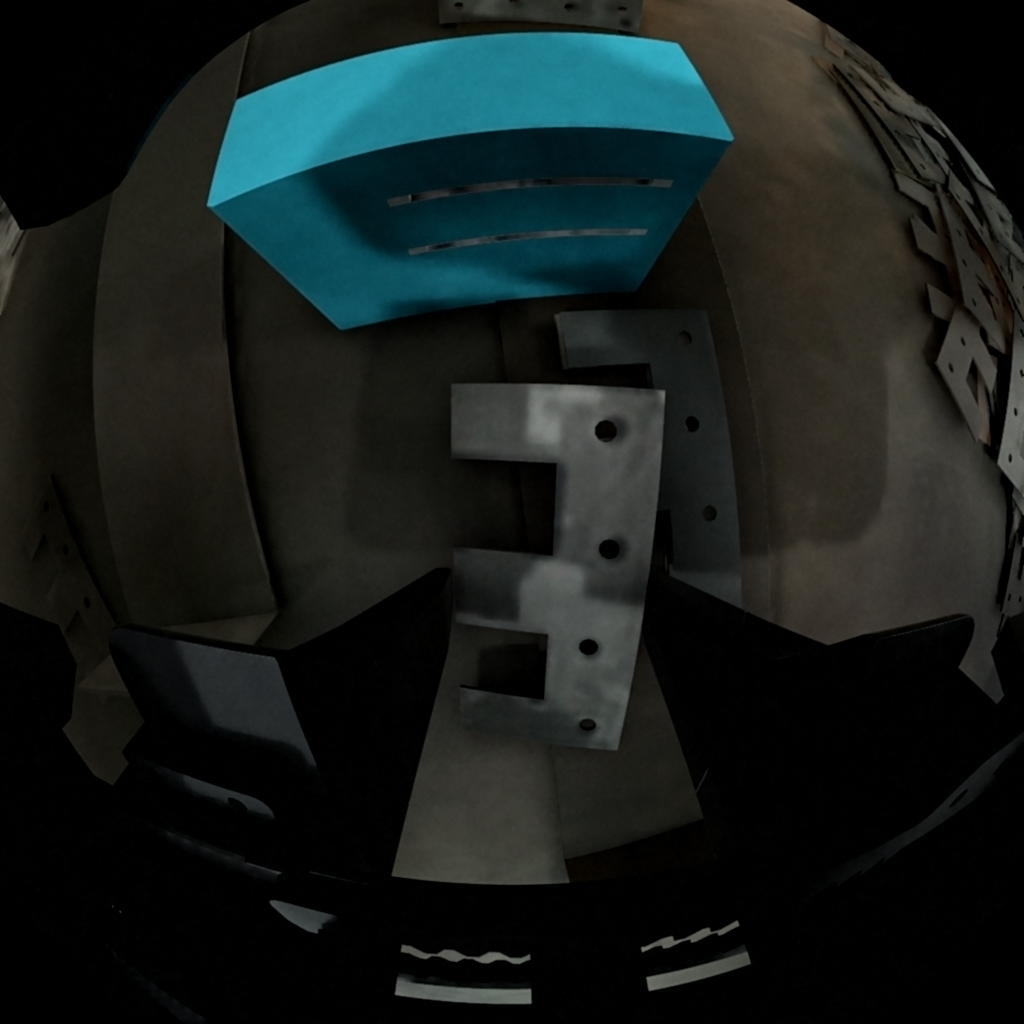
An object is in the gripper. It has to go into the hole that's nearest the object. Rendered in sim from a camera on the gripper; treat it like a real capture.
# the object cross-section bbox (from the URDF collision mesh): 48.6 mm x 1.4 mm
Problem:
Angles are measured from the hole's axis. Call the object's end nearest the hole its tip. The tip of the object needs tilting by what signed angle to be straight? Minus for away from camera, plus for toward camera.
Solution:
-11.5°

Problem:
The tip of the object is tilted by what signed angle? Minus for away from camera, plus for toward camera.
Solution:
+11.5°

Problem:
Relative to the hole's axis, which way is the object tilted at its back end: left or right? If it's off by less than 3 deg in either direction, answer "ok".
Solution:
left

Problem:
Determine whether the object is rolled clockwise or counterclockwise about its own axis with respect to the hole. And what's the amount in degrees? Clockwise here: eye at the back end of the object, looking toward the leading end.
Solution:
counterclockwise, 13.0 deg

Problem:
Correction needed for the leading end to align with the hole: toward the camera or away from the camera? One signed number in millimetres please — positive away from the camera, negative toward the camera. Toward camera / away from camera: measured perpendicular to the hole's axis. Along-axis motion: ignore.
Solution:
-3.1

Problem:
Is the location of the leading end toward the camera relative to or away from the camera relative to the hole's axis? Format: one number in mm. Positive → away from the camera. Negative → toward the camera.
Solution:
3.1

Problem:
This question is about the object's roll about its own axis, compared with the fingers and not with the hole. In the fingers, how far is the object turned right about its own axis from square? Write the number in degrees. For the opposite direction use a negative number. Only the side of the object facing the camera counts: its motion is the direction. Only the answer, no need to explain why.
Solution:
-12.4

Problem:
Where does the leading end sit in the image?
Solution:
(555, 384)

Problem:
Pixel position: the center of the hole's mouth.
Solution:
(530, 235)

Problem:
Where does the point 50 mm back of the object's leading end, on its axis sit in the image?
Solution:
(547, 591)

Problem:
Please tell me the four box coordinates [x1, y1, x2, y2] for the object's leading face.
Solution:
[451, 383, 665, 390]

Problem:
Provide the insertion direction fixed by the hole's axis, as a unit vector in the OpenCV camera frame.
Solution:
[-0.13, -0.99, -0.05]

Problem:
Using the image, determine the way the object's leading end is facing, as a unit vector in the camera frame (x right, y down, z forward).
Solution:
[0.02, -0.96, -0.26]

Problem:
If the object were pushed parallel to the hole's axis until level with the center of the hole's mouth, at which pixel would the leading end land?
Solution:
(532, 241)

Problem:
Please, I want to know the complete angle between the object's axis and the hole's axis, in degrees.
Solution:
15.0 deg

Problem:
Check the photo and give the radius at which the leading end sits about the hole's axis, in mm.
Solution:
3.1 mm
